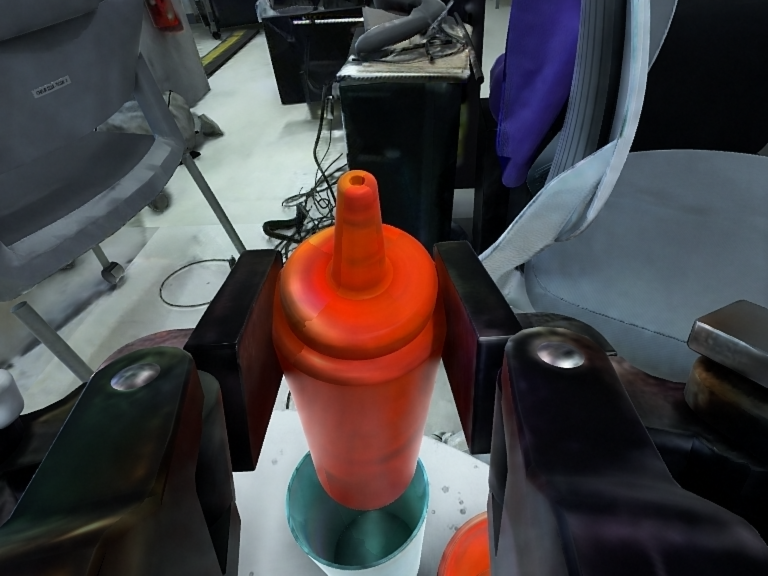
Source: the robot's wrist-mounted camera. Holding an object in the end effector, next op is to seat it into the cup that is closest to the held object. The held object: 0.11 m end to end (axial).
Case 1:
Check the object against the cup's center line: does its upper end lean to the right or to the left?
right

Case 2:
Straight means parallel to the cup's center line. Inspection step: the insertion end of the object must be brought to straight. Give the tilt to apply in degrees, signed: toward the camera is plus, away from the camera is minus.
14°

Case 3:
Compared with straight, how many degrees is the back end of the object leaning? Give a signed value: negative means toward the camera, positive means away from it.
-14°

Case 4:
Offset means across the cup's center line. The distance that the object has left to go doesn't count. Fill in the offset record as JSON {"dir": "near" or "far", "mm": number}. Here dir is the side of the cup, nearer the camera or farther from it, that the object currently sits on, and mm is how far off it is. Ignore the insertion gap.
{"dir": "far", "mm": 6}

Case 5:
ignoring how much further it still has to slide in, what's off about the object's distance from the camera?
it's too far

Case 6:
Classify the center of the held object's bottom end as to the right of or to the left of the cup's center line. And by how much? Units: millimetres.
6 mm right
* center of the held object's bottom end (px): (366, 454)
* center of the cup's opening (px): (357, 490)
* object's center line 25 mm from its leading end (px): (366, 431)
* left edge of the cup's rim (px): (289, 512)
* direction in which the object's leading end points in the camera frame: [-0.04, 0.58, 0.81]
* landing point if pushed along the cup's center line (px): (369, 469)
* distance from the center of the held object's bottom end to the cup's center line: 8 mm
